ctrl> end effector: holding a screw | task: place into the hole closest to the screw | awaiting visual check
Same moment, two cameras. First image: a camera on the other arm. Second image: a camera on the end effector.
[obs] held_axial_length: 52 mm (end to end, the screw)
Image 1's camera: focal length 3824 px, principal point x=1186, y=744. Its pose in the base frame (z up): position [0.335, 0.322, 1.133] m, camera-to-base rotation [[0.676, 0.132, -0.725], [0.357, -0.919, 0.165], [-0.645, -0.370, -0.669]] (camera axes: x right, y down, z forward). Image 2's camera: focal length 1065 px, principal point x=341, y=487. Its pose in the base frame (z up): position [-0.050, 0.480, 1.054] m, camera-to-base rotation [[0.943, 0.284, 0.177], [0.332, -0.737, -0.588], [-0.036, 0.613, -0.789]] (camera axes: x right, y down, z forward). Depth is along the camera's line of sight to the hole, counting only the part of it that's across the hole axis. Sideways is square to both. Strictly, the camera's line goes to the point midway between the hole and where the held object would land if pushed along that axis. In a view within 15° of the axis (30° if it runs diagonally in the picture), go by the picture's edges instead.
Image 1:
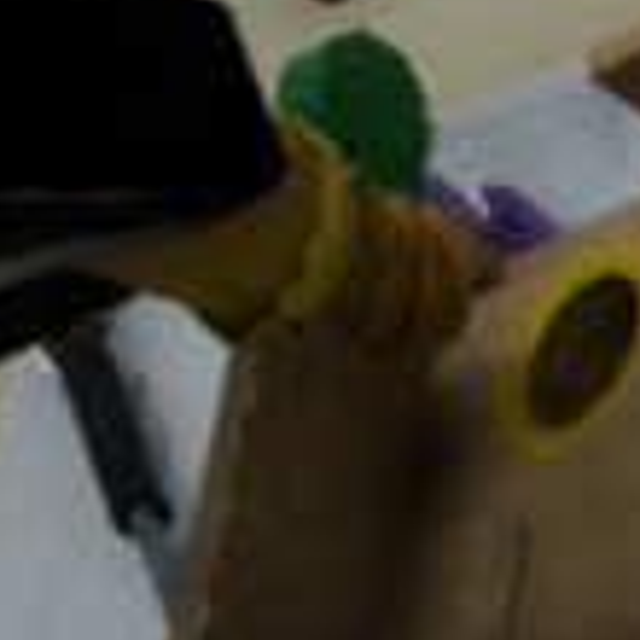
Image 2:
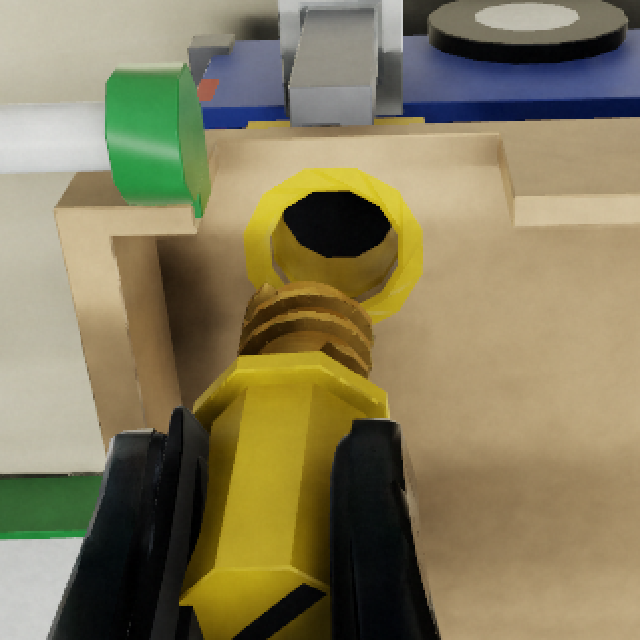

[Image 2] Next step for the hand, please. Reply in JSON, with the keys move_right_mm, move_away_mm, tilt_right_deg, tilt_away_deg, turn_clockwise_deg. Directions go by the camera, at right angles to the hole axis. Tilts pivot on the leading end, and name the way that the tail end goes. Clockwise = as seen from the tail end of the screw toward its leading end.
{"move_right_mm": 2.4, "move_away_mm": -2.0, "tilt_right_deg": 1, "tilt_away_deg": -9, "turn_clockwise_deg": 0}
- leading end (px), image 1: x=437, y=297
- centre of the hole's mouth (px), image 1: x=576, y=348
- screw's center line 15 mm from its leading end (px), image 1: x=324, y=255
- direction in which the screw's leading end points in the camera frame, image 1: [0.68, 0.22, 0.70]
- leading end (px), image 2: x=310, y=321
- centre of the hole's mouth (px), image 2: x=333, y=254
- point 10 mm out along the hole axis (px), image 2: x=330, y=284
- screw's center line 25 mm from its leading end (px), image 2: x=292, y=446
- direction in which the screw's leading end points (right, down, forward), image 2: [0.06, -0.73, 0.68]
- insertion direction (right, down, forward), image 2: [0.04, -0.61, 0.79]
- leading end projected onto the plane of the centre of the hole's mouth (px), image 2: x=316, y=264
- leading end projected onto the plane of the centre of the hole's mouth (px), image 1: x=559, y=367

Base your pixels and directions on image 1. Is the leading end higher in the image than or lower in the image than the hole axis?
lower

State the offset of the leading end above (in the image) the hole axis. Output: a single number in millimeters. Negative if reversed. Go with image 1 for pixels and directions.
-2.9
